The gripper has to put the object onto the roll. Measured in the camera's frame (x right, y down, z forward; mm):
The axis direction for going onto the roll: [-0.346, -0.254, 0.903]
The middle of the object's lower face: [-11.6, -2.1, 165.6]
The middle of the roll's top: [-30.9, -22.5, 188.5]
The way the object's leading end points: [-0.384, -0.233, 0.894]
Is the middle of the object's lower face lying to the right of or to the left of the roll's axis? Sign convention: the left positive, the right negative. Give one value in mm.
-8.5
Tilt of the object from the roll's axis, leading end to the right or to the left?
Left
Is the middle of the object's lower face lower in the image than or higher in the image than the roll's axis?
Lower
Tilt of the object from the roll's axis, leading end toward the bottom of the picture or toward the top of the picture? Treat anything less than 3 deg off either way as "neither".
neither
